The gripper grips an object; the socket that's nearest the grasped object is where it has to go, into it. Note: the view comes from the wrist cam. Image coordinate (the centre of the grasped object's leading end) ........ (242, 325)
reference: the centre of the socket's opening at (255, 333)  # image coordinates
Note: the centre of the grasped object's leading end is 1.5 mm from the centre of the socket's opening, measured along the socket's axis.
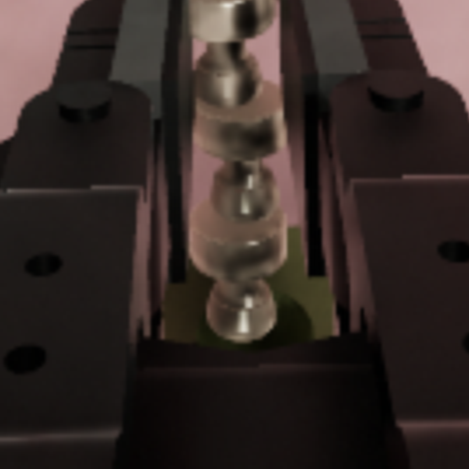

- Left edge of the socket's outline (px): (196, 334)
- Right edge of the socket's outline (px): (314, 332)
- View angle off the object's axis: 53°
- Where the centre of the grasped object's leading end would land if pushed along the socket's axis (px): (242, 333)
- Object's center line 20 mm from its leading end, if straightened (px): (238, 210)
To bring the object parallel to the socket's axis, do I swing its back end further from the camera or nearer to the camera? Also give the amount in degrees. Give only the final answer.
12° nearer
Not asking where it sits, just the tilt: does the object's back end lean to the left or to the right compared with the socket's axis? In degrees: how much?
0°
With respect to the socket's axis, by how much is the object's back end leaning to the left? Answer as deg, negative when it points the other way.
0
